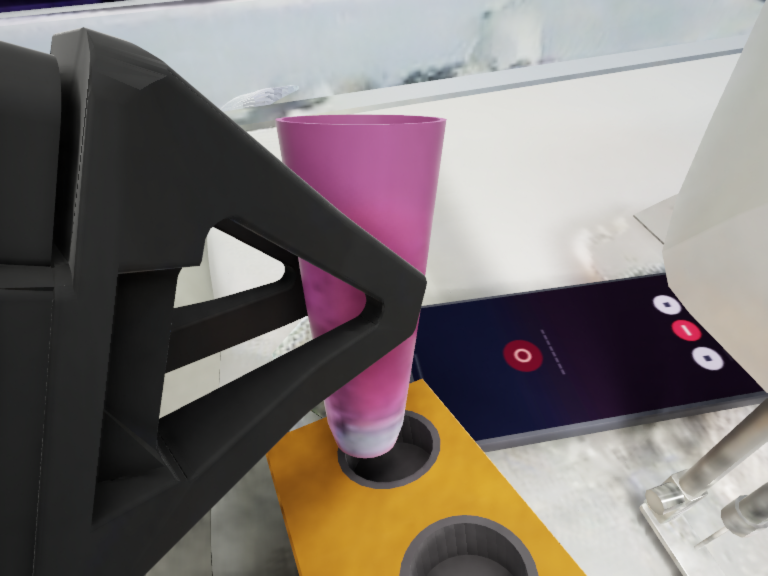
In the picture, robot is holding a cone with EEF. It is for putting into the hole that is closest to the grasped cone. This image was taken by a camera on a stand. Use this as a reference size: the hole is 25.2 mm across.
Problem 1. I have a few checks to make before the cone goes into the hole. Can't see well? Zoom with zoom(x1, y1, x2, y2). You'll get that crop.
zoom(100, 80, 570, 550)
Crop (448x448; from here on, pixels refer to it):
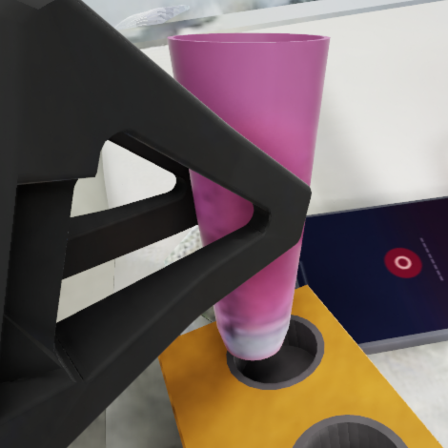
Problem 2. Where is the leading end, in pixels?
[253, 340]
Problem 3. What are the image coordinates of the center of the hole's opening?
[275, 348]
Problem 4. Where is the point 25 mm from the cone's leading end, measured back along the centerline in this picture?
[252, 266]
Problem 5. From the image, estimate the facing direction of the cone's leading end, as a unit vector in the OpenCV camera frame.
[0.00, 0.92, 0.38]
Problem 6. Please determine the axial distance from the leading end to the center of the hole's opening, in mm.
4.5
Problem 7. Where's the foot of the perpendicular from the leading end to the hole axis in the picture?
[272, 337]
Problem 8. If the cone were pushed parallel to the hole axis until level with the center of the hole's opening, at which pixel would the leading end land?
[256, 351]
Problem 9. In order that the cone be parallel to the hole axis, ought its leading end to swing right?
Yes
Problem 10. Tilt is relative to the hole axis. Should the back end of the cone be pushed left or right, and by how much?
Left, 9.5°
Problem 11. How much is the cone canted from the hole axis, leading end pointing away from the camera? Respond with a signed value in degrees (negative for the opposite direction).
-4.5
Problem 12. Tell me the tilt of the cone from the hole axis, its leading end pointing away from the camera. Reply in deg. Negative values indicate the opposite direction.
-4.5
